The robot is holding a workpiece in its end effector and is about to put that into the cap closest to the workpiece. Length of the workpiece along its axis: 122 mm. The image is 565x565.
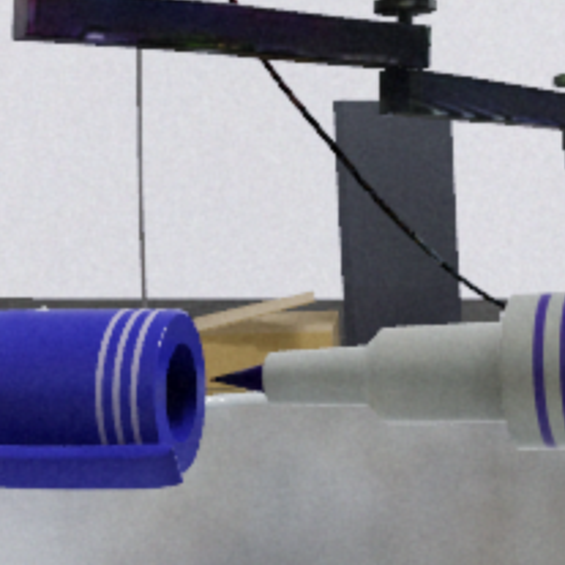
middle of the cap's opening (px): [181, 393]
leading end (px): [206, 379]
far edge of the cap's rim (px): [197, 393]
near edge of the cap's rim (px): [165, 392]
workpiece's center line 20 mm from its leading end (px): [378, 375]
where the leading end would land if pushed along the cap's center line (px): [182, 379]
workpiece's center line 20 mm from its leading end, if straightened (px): [384, 383]
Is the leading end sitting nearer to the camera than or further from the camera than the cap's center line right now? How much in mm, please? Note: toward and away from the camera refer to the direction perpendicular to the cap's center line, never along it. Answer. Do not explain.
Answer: 0 mm
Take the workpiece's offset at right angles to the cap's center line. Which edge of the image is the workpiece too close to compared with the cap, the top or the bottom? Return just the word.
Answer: top
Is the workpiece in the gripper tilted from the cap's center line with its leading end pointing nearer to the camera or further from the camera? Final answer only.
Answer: further
